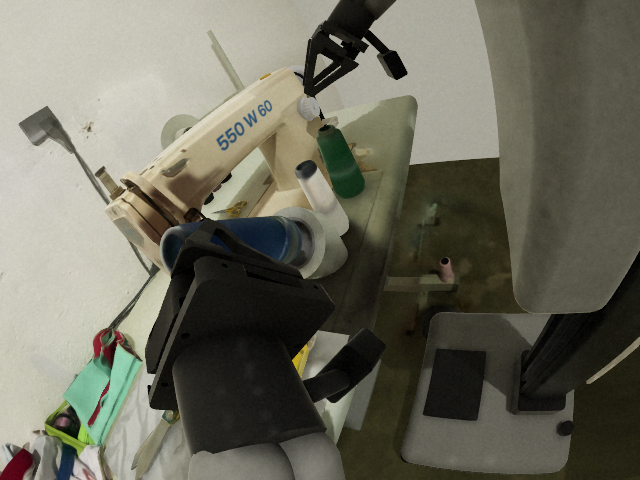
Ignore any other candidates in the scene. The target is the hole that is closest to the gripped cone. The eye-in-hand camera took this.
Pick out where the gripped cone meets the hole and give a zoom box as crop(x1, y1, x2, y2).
crop(100, 110, 330, 340)
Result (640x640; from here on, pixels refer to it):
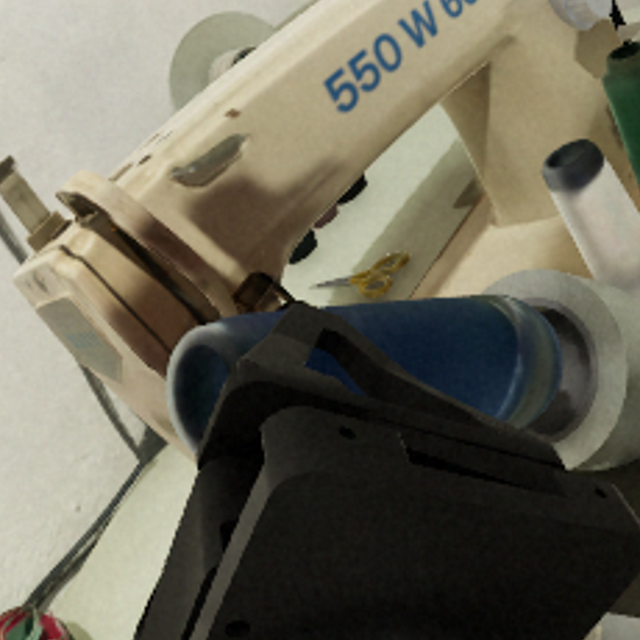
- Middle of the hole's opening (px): (531, 372)
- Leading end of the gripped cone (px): (509, 362)
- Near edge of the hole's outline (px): (591, 374)
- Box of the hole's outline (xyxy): [476, 305, 591, 439]
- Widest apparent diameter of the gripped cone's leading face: 119 px
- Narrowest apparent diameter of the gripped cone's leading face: 103 px
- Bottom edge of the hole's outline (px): (529, 439)
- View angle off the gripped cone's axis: 30°
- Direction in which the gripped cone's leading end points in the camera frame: [0.37, -0.05, 0.93]
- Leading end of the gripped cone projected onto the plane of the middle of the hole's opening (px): (545, 363)

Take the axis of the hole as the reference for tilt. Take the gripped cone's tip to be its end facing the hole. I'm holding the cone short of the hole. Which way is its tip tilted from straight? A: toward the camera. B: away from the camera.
B

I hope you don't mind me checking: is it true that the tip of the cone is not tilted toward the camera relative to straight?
Yes

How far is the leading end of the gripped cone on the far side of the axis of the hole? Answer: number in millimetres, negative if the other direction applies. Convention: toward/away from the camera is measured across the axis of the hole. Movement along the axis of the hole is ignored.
-6.7

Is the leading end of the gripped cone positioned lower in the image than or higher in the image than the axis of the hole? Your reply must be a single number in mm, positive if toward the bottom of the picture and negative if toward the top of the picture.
-3.8

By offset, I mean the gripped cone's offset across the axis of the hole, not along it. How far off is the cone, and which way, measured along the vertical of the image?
3.8 mm toward the top

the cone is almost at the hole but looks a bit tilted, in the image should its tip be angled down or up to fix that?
its tip should be angled down.

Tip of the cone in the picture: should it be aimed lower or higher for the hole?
lower
